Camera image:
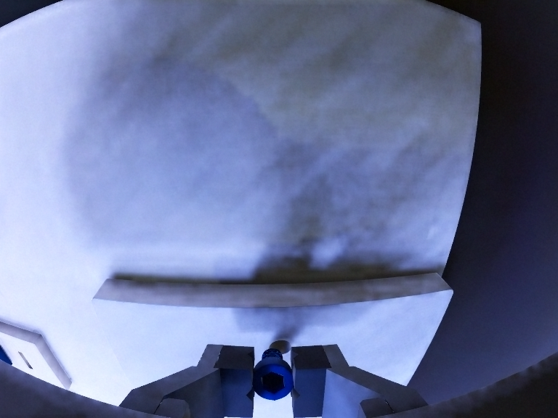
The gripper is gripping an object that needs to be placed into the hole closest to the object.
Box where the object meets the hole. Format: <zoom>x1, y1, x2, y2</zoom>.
<zoom>180, 298, 300, 418</zoom>
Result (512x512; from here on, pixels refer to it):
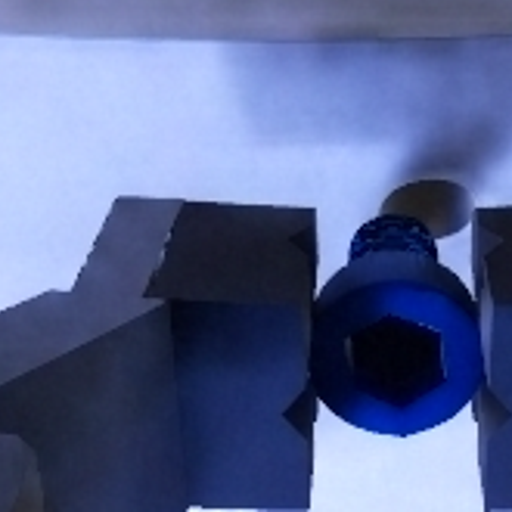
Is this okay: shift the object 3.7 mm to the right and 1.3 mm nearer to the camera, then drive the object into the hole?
Not yet. Swing the object's tail end 35° further from the camera, pivoting on its leading end. Then make that move, and guide it straight in.
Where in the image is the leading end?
[393, 252]
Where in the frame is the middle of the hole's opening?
[428, 211]
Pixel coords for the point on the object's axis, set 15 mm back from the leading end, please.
[394, 303]
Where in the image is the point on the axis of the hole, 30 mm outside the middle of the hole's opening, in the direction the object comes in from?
[464, 489]
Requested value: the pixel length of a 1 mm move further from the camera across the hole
6.7
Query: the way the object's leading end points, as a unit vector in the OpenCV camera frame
[-0.03, 0.24, 0.97]
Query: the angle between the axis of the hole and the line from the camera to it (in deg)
50
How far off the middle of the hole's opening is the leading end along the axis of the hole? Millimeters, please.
3.5 mm
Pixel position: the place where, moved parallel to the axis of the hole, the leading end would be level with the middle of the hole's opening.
[390, 224]
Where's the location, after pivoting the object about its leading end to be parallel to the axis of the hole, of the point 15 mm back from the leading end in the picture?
[405, 385]
